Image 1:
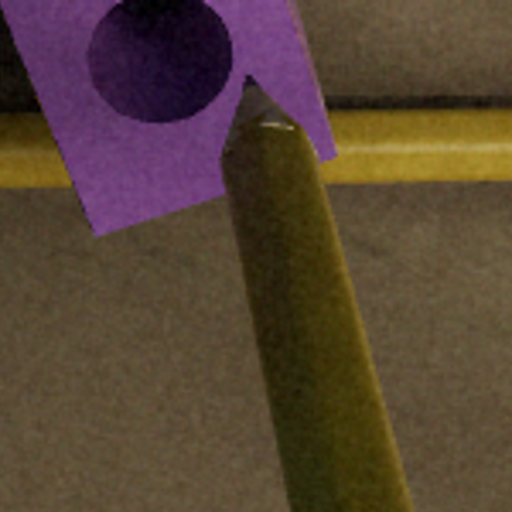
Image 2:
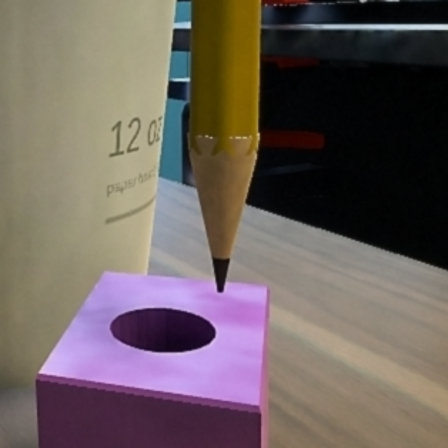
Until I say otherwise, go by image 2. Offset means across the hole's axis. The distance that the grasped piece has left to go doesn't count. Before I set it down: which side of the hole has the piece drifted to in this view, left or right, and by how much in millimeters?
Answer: Right, 6 millimeters

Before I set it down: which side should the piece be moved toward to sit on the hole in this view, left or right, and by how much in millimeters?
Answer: Left, 6 millimeters

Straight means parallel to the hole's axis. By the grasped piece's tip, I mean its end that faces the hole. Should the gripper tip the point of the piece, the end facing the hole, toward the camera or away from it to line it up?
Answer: Away from it

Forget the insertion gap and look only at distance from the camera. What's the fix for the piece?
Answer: Move it away from the camera.
